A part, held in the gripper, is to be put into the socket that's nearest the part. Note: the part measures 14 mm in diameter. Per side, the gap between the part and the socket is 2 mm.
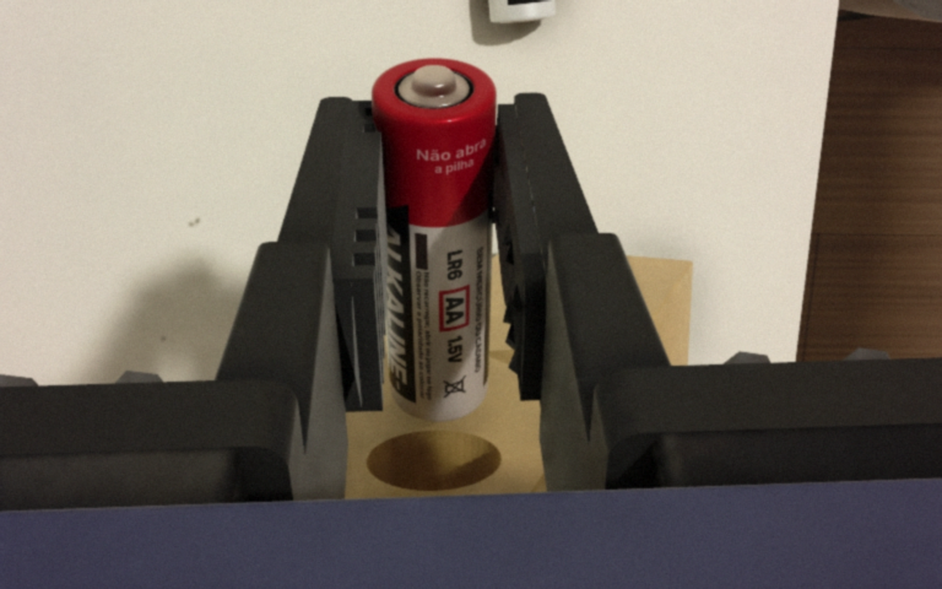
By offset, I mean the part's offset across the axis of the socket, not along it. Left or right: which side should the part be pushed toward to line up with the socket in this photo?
left
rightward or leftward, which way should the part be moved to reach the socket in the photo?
leftward
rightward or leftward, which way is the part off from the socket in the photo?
rightward
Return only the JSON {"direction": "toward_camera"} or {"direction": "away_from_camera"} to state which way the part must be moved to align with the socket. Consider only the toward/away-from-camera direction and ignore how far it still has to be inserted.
{"direction": "toward_camera"}
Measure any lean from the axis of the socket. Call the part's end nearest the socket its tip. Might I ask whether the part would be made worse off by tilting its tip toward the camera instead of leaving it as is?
No
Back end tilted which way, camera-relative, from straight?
Toward the camera.
